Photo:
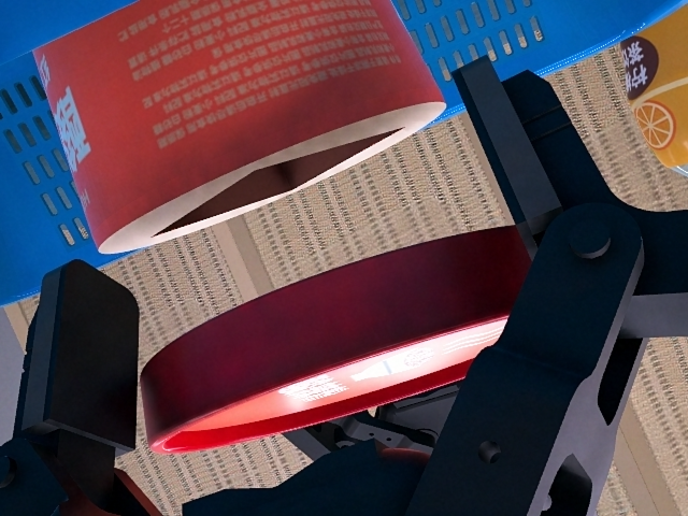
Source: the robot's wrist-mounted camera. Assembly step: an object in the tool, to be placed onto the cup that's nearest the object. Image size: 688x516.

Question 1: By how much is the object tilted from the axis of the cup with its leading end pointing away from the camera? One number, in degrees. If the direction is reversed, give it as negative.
19
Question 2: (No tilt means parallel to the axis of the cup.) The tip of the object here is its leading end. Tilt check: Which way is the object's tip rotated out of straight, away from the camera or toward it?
The tip is rotated 19° away from the camera.
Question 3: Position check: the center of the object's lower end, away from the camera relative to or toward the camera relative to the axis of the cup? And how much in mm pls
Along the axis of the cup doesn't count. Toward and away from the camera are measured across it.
Can't tell exactly from this view: probably between 39.0 mm toward and 26.0 mm toward. I'd look again from closer, or from another side.
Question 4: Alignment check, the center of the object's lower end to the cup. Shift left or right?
Left
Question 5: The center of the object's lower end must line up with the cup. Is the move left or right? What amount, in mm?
Left, 9.3 mm
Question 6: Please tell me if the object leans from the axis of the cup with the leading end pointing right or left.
Right
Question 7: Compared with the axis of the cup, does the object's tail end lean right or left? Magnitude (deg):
Left, 6°
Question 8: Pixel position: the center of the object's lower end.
[374, 322]
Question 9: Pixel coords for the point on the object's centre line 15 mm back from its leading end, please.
[391, 379]
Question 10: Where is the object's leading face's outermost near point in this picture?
[369, 255]
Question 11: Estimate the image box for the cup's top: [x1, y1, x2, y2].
[98, 102, 445, 253]
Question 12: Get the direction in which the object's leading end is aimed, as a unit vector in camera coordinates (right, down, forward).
[-0.28, -0.91, 0.30]
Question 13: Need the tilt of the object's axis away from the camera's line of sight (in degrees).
79°
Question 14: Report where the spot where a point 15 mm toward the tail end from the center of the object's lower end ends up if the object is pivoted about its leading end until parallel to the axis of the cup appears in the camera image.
[396, 375]
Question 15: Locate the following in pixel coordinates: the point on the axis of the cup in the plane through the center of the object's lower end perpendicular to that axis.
[337, 322]
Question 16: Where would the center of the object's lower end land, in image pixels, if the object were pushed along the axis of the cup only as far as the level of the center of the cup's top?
[303, 156]
